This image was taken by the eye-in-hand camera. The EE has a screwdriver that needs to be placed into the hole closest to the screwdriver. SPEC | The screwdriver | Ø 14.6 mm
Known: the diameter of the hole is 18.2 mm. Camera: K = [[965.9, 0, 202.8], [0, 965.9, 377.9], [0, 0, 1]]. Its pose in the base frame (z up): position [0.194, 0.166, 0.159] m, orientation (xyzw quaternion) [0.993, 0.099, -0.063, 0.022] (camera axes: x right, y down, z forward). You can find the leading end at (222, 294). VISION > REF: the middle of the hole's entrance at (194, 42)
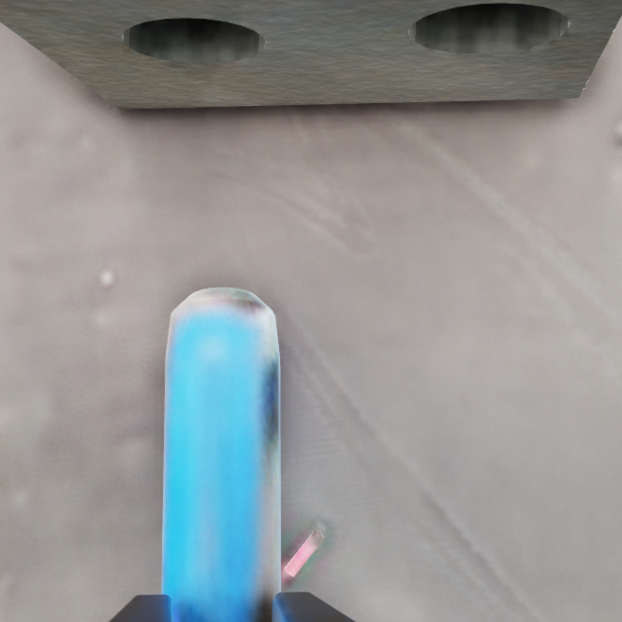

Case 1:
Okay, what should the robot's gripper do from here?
Swing the screwdriver's back end 16.9° away from the camera, pivoting on its leading end. Move the screwdriver 5.0 mm left and 1.5 mm toward the camera. Then slide it straight in.

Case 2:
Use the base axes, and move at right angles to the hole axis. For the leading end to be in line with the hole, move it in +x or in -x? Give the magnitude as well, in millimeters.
4.7 mm -x

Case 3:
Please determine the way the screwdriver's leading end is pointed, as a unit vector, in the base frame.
[-0.21, 0.93, -0.29]

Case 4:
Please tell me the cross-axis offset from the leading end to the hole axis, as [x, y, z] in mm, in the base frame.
[-4.7, -0.8, 2.1]

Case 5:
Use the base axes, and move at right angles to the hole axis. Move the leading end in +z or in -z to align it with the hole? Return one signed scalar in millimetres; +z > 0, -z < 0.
2.1

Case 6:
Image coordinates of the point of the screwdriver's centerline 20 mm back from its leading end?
(222, 445)

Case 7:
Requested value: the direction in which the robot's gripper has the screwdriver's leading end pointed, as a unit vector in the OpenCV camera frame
[0.01, -0.97, 0.26]

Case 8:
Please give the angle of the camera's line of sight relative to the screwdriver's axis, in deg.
70.2

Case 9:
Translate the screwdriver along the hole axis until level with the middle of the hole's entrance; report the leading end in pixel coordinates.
(232, 47)
